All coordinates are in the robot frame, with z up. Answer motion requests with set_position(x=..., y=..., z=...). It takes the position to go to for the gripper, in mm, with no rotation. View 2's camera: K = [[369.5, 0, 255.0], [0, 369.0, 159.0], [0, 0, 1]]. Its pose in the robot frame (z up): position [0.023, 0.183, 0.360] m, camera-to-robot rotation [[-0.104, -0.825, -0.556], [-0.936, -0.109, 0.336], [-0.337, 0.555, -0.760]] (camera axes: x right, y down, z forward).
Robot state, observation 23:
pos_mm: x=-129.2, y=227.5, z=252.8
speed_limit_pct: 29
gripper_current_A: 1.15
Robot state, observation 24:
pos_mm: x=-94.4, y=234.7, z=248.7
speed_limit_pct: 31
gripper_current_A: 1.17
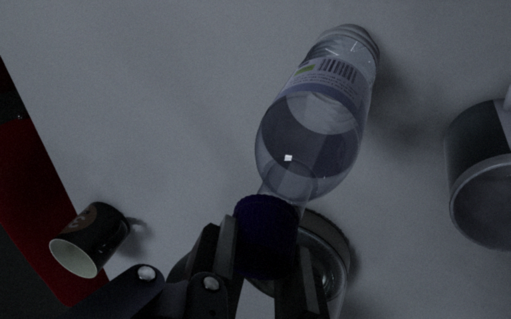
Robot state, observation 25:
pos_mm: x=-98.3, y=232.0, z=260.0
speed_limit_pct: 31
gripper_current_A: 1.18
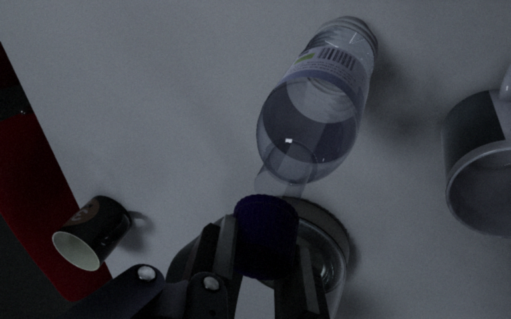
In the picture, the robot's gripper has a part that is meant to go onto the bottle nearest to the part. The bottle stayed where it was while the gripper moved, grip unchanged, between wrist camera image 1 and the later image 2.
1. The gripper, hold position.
set_position(x=-98.3, y=232.0, z=260.0)
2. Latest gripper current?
1.18 A
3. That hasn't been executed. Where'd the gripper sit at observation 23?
x=-129.2, y=227.5, z=252.8
